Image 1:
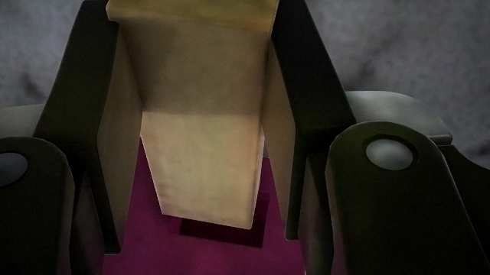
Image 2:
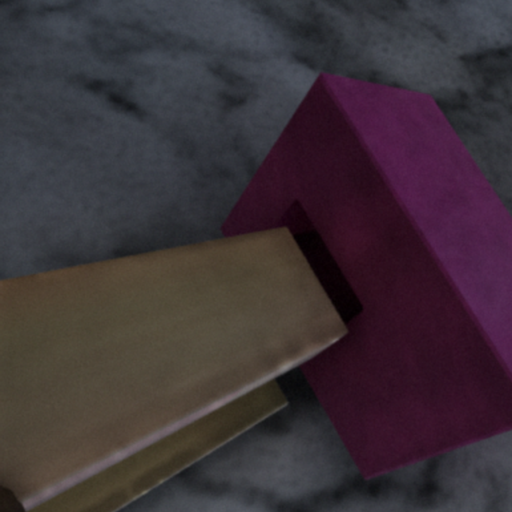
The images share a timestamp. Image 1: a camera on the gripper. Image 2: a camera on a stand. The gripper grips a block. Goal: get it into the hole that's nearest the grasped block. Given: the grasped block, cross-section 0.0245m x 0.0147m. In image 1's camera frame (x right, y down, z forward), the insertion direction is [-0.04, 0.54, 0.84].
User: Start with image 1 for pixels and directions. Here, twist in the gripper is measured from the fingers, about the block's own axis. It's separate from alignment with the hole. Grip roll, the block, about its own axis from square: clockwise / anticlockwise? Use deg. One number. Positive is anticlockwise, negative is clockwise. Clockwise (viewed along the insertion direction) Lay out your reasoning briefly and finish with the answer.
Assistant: Across its leading end, its midline runs from (168, 190) to (255, 206)
Square in the fingers, that would run from (166, 201) to (256, 195)
So it's rolled about 15° clockwise
So: -15
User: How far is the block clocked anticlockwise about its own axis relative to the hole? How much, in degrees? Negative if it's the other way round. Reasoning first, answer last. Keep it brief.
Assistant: Across its leading end, its midline runs from (168, 190) to (255, 206)
Matched to the hole, that would run from (168, 191) to (255, 205)
So it's rolled about 1° clockwise
So: -1
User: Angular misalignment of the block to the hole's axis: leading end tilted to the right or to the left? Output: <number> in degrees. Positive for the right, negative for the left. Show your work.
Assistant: Leading end at (211, 198)
50 mm back along its center line: (204, 84)
If it were straight, that would be at (207, 85)
The difference has a component of 3.6 px to the left
At about 5.25 px/mm, that's 3.6 / 5.25 = 0.7 mm
Its back end leans asin(0.7 / 50) = 1° that way, so its leading end points to the right
So: 1
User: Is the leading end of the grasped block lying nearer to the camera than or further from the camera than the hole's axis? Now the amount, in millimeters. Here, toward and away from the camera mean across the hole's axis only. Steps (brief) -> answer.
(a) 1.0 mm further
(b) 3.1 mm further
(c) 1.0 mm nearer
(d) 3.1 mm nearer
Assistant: Image 1: leading end at (211, 198), hole at (220, 212)
Image 2: leading end at (300, 294), hole at (309, 273)
Let g be the gap along the axis, d the offset away from image 1's camera, and s the offset to the right in image 1
s ≈ -2.3 mm
In image 1 it looks 3.9 mm out along the axis: 0.4 g + 0.91 d + 0.02 s = 3.9
In image 2 it looks 3.1 mm out along the axis: 0.78 g + 0.54 d + 0.32 s = 3.1
Solving: g = 2.8 mm, d = 3.1 mm
So: b
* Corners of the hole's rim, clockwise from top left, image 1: (180, 179), (271, 193), (263, 248), (166, 232)
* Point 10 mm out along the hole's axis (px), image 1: (220, 196)
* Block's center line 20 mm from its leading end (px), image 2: (206, 328)
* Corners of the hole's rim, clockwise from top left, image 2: (296, 197), (364, 309), (321, 342), (262, 241)
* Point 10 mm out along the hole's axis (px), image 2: (269, 285)
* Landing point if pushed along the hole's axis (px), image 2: (310, 290)
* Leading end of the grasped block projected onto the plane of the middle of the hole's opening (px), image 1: (211, 202)
